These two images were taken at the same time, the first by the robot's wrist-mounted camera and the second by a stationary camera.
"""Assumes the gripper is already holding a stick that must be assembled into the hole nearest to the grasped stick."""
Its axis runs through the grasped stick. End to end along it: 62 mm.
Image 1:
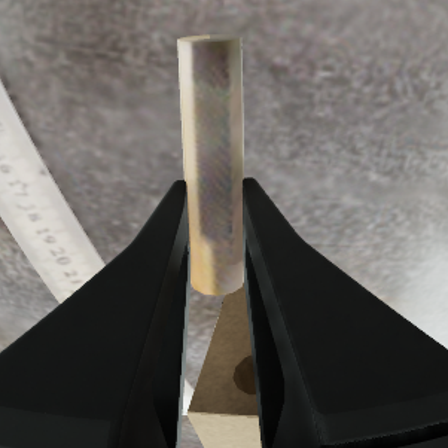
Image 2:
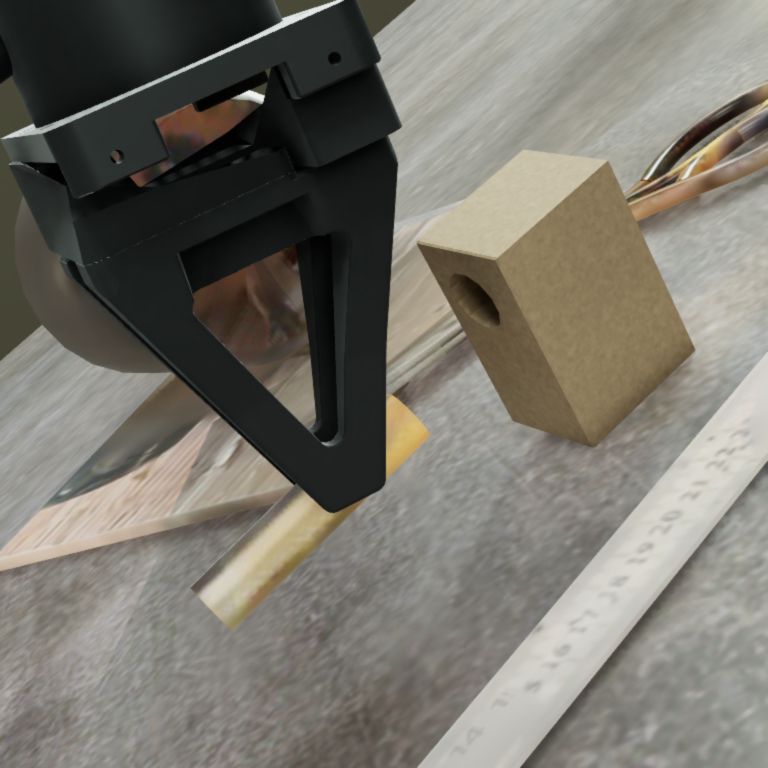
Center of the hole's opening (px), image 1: (262, 372)
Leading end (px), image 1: (217, 280)
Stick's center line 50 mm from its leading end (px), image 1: (210, 92)
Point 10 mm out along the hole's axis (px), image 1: (256, 352)
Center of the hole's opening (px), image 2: (474, 300)
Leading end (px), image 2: (408, 414)
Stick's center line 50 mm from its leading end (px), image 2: (250, 570)
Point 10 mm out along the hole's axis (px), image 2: (445, 327)
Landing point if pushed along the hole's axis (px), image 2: (505, 327)
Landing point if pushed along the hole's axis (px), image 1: (240, 355)

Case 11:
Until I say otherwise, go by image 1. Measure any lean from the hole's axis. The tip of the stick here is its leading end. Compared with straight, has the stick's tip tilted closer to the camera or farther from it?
Closer to the camera.

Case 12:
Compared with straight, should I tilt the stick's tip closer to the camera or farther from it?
Farther from the camera.

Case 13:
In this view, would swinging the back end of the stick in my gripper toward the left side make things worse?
No

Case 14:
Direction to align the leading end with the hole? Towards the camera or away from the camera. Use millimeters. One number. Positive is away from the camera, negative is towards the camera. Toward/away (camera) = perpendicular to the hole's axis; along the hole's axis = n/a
-8.8

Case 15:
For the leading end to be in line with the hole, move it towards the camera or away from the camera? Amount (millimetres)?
Towards, 8.8 mm

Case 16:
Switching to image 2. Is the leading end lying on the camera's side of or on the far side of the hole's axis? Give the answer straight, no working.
Camera's side

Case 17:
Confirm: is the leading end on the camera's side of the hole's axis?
Yes
